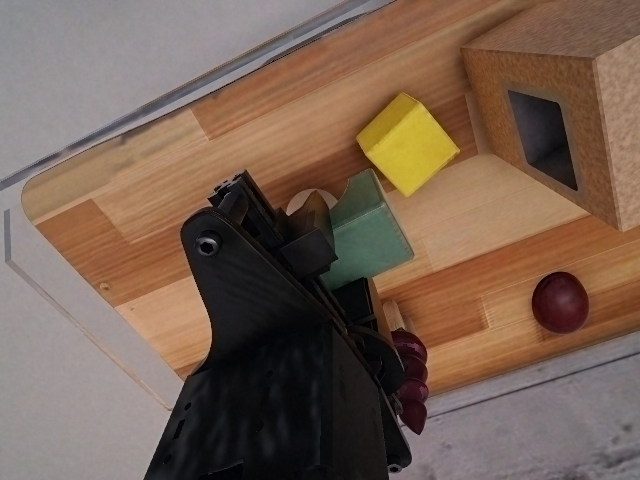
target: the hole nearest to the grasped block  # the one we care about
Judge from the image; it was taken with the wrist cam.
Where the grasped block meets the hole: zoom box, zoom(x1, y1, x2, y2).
zoom(270, 20, 620, 370)
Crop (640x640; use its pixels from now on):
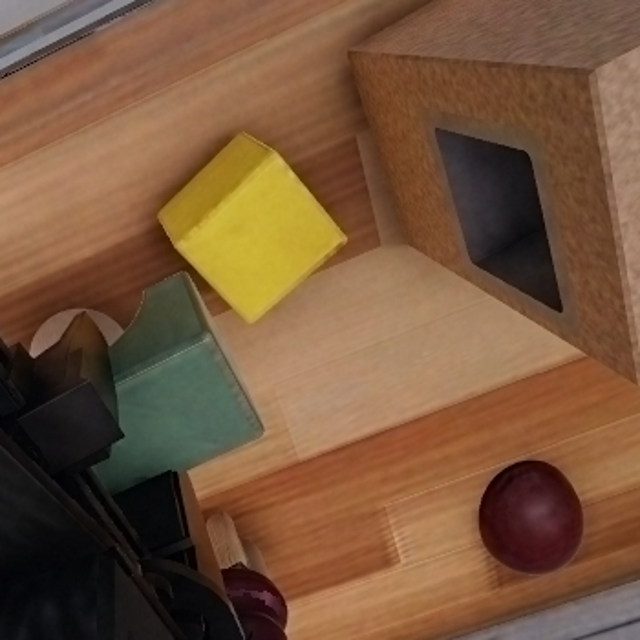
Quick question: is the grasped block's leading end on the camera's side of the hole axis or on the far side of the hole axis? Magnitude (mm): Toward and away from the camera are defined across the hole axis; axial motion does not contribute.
4.0 mm to the far side
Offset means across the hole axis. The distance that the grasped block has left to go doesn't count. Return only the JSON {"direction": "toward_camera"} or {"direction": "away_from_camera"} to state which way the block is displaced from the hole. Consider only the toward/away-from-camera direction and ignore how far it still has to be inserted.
{"direction": "away_from_camera"}
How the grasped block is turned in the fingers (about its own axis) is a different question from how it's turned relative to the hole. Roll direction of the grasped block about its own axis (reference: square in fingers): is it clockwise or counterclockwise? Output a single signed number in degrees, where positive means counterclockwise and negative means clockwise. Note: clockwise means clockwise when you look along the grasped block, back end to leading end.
-8.3
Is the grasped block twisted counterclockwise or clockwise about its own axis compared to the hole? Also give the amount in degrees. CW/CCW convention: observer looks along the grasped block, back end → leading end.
6.2° clockwise
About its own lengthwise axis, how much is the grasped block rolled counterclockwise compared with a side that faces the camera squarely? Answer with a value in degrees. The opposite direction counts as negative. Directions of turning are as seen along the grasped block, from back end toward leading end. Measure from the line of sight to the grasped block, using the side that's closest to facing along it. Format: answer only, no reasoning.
-34.3
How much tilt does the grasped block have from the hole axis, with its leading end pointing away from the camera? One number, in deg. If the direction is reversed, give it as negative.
-2.8
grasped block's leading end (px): (226, 349)
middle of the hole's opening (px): (495, 216)
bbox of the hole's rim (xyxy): [433, 126, 564, 315]
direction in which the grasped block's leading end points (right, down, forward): [0.87, -0.43, -0.25]
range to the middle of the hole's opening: 15.5 cm
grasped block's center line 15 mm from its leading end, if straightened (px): (163, 380)
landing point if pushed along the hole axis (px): (486, 218)
